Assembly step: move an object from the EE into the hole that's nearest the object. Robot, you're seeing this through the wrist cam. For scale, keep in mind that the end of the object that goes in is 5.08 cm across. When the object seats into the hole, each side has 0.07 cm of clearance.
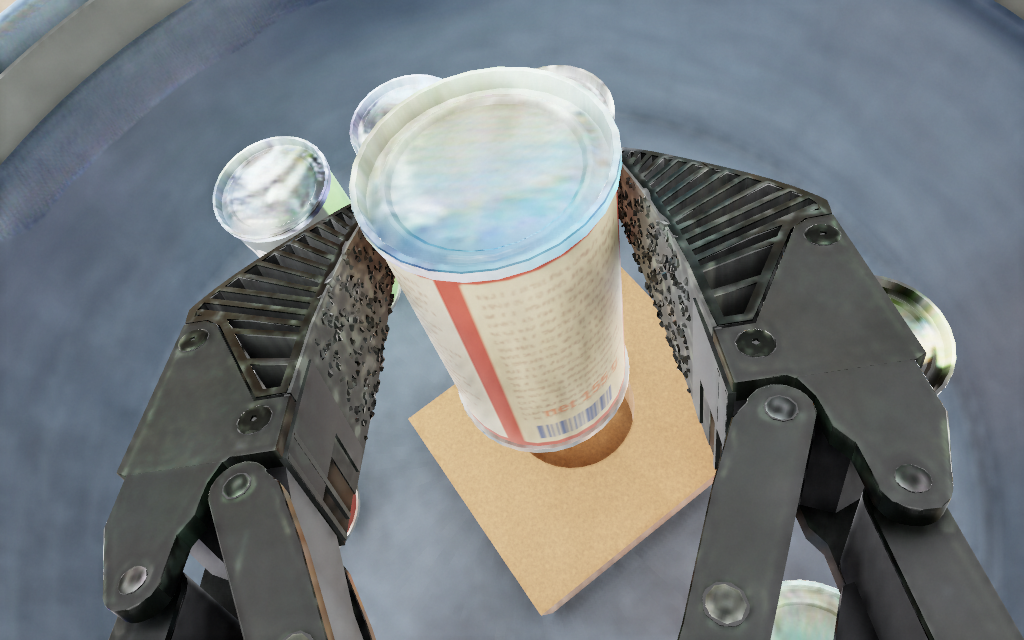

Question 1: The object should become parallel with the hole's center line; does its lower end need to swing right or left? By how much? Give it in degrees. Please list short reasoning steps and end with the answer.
Lower end at (542, 370)
50 mm back along its center line: (514, 275)
If it were straight, that would be at (518, 301)
The difference has a component of 4.4 px left
At about 4.31 px/mm, that's 4.4 / 4.31 = 1.0 mm
Its top leans asin(1.0 / 50) = 1° that way, so its lower end points right
Final answer: 1 degree left

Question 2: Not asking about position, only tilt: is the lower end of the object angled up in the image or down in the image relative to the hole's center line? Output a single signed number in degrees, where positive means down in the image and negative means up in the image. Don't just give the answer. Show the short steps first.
Lower end at (542, 370)
50 mm back along its center line: (514, 275)
If it were straight, that would be at (518, 301)
The difference has a component of 27.5 px up in the image
At about 3.92 px/mm, that's 27.5 / 3.92 = 7.0 mm
Its top leans asin(7.0 / 50) = 8° that way, so its lower end points down in the image
Final answer: 8

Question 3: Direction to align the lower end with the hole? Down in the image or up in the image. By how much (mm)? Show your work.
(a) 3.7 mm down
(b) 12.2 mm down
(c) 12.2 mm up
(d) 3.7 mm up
Lower end at (542, 370), hole at (570, 404)
Gap along the axis ≈ 81.3 mm
Pushed straight in, it lands at (563, 433)
Its miss has a component of 29.0 px down in the image
Scale that way ≈ 2.37 px/mm
Offset = 29.0 / 2.37 = 12.2 mm
Final answer: c

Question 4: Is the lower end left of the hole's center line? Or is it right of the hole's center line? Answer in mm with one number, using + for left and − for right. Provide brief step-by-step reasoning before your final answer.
Lower end at (542, 370), hole at (570, 404)
Gap along the axis ≈ 81.3 mm
Pushed straight in, it lands at (563, 433)
Its miss has a component of 8.5 px left
Scale that way ≈ 2.43 px/mm
Offset = 8.5 / 2.43 = 3.5 mm
Final answer: 3.5

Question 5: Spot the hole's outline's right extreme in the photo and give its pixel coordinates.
(634, 401)

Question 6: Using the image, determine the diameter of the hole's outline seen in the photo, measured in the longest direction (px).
126

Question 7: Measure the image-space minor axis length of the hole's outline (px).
121

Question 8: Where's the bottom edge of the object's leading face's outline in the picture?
(542, 453)

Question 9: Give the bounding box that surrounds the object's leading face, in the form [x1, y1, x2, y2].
[459, 298, 629, 453]

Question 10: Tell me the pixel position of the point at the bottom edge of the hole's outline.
(573, 468)

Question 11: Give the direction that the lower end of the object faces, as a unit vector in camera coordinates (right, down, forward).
[0.17, 0.51, 0.84]
